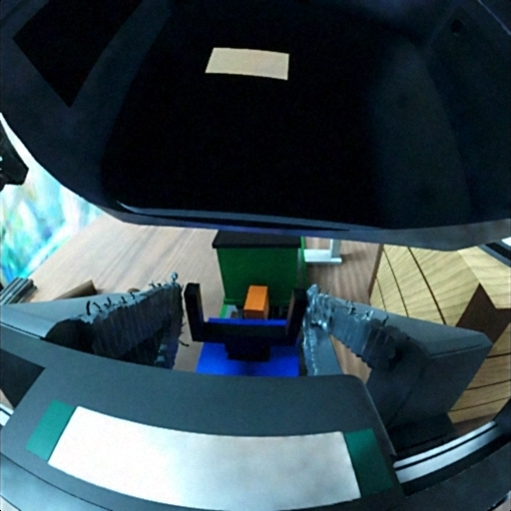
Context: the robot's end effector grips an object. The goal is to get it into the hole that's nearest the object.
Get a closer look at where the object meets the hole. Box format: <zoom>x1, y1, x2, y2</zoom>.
<zoom>190, 280, 300, 390</zoom>
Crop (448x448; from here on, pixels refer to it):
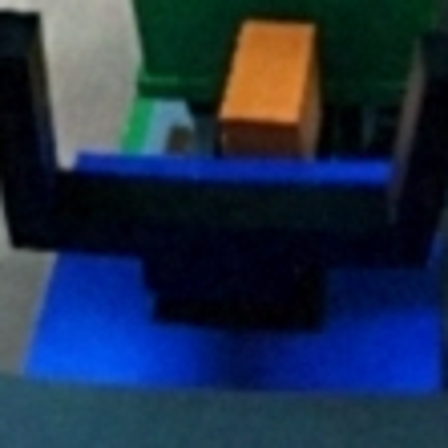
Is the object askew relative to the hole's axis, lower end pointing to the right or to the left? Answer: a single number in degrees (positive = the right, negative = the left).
-7
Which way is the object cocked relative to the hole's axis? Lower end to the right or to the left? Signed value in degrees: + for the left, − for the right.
7
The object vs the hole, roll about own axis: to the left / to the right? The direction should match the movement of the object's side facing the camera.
right
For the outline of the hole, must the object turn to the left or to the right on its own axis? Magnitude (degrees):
left, 5°
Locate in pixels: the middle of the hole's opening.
(240, 294)
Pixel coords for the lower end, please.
(218, 279)
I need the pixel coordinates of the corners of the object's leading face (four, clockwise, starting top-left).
(150, 254), (289, 261), (289, 304), (145, 297)
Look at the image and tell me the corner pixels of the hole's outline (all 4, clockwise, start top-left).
(169, 261), (320, 268), (315, 327), (157, 318)
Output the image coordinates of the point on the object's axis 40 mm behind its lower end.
(227, 65)
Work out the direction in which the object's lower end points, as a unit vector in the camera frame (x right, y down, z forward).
[-0.06, 0.84, 0.55]
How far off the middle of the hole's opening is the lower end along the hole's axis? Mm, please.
4 mm
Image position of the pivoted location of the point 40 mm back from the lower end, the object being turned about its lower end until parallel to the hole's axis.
(180, 68)
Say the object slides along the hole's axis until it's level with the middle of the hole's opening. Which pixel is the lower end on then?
(221, 295)
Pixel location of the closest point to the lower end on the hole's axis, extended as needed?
(237, 278)
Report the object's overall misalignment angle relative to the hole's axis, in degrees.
7°
